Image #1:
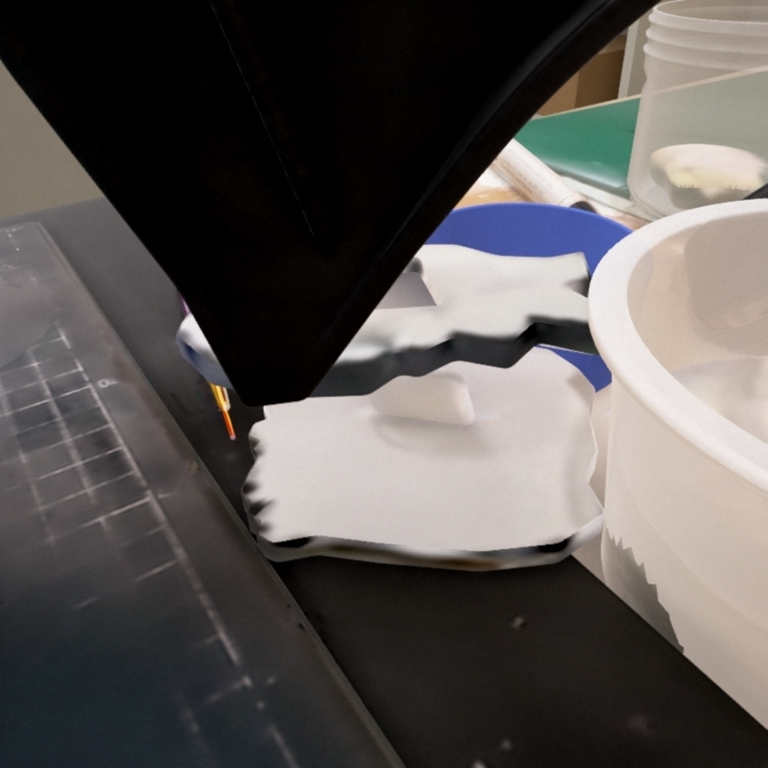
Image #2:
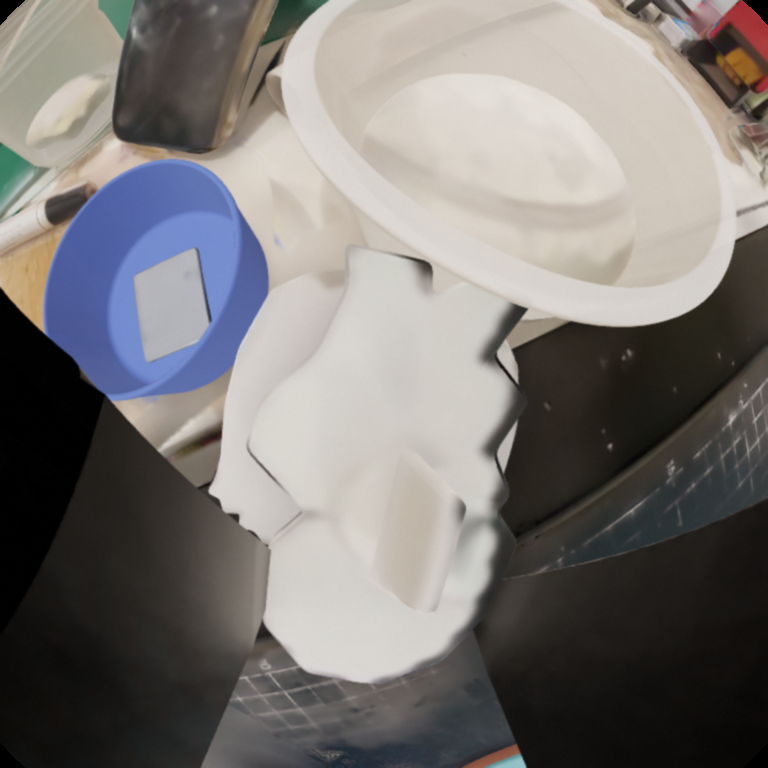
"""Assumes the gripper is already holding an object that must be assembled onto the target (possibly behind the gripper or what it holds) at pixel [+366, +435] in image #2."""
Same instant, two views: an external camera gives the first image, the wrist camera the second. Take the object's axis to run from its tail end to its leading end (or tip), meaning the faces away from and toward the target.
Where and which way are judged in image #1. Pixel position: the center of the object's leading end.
(389, 322)
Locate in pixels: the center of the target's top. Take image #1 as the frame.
(426, 422)
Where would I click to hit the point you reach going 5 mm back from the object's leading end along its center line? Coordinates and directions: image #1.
(386, 301)
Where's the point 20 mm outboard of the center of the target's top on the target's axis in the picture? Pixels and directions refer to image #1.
(426, 350)
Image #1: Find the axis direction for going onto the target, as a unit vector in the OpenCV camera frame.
[0.03, 0.82, 0.57]
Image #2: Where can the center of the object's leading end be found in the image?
(387, 503)
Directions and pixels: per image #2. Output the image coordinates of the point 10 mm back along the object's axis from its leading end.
(390, 528)
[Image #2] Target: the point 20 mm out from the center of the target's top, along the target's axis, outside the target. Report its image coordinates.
(363, 446)
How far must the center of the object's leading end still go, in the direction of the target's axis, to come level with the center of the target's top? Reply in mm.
30 mm
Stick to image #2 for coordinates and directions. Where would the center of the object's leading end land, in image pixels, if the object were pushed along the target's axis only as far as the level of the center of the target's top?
(383, 468)
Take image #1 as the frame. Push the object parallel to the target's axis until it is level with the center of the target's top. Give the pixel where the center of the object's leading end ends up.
(393, 438)
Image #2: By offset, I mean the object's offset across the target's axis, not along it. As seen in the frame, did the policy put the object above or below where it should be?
Below
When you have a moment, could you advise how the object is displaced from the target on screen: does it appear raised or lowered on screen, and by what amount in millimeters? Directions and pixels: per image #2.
Lowered, 9 mm
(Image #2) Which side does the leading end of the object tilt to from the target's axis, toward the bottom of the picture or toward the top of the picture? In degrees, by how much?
5° up
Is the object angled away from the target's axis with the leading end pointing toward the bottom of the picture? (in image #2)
no
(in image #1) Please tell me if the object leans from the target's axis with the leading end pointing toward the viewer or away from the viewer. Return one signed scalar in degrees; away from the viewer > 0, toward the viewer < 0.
2
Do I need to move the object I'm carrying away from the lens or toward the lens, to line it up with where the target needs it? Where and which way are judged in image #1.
I need to move it away from the lens.
